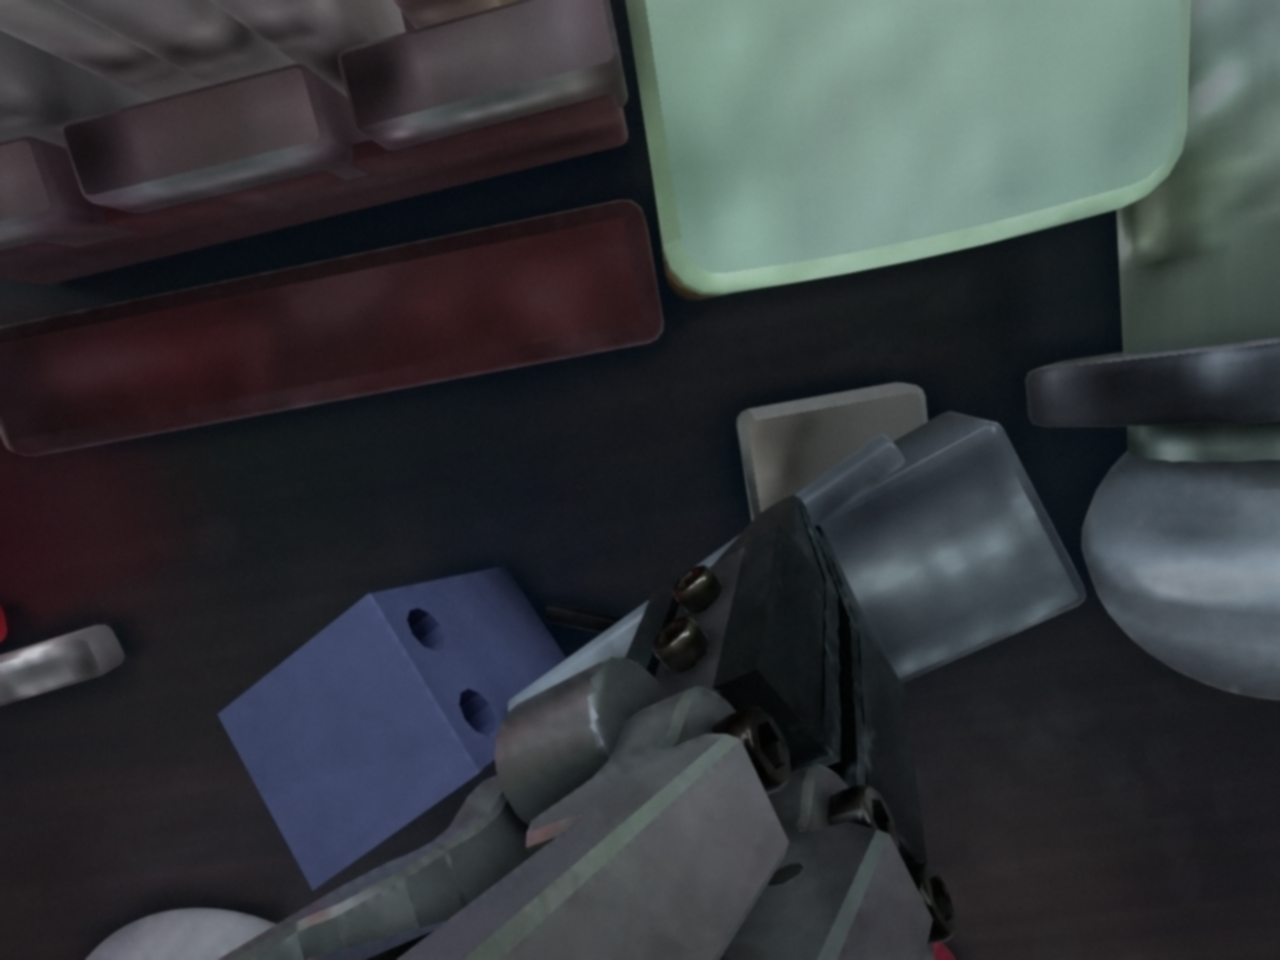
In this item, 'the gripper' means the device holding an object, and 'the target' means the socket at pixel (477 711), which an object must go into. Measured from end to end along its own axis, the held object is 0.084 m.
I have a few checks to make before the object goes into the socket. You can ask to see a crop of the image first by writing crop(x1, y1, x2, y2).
crop(400, 510, 660, 770)
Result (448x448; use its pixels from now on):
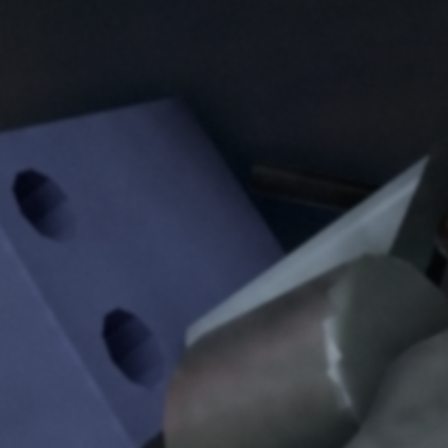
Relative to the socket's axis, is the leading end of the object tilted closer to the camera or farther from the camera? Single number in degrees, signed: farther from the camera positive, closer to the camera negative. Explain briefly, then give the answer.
Leading end at [202, 353]
20 mm back along its center line: [341, 254]
If it were straight, that would be at [342, 252]
The difference has a component of 1.1 px closer to the camera
At about 3.48 px/mm, that's 1.1 / 3.48 = 0.3 mm
Its tail end leans asin(0.3 / 20) = 1° that way, so its leading end points farther from the camera
Answer: 1
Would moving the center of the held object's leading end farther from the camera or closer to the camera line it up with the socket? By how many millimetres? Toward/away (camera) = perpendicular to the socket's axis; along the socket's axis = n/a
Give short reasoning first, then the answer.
Leading end at [202, 353], socket at [133, 347]
Gap along the axis ≈ 2.3 mm
Pushed straight in, it lands at [187, 364]
Its miss has a component of 36.2 px farther from the camera
Scale that way ≈ 5.08 px/mm
Offset = 36.2 / 5.08 = 7.1 mm
Answer: closer, 7.1 mm
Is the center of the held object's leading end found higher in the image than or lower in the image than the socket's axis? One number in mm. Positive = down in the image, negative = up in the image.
4.8
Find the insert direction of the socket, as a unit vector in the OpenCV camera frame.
[-0.78, 0.60, 0.17]
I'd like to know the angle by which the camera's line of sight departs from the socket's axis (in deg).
58°
